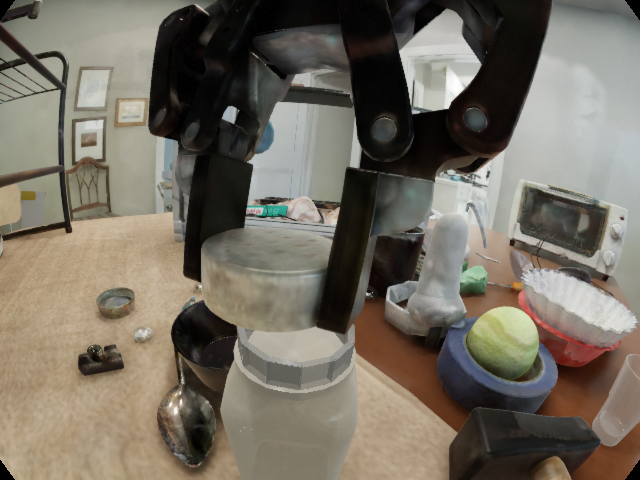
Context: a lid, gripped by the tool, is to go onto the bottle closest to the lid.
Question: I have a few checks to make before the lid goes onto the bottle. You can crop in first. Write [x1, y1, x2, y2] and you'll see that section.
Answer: [110, 160, 410, 460]
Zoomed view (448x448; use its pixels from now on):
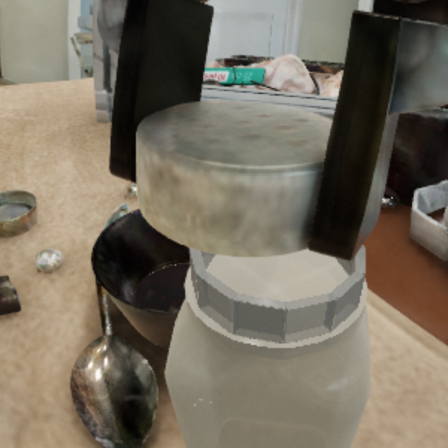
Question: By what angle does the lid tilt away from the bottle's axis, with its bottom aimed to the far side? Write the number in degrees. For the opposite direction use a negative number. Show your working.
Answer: If it were straight, the lid would be seen about 61° from end-on
It's seen about 63° from end-on
Its top leans 63 - 61 = 2° to the far side, so its bottom points to the near side
=> -2
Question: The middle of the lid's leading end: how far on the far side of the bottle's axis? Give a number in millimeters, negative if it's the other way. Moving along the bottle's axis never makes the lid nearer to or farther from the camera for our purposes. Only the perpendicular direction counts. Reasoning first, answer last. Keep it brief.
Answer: Bottom at (242, 201), bottle at (278, 247)
Gap along the axis ≈ 7.9 mm
Pushed straight on, it lands at (241, 234)
Its miss has a component of 11.1 px to the far side
Scale that way ≈ 2.76 px/mm
Offset = 11.1 / 2.76 = 4.0 mm
=> 4.0
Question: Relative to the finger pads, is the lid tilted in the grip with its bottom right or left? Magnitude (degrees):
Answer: 0°
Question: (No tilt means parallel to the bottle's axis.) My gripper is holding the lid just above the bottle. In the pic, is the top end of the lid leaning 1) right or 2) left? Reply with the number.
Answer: 1
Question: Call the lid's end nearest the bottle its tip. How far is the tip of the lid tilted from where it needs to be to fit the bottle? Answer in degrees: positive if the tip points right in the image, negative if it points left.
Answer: -2°
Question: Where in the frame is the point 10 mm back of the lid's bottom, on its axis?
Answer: (245, 154)
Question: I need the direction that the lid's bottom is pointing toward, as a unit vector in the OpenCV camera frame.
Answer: [-0.12, 0.96, 0.25]
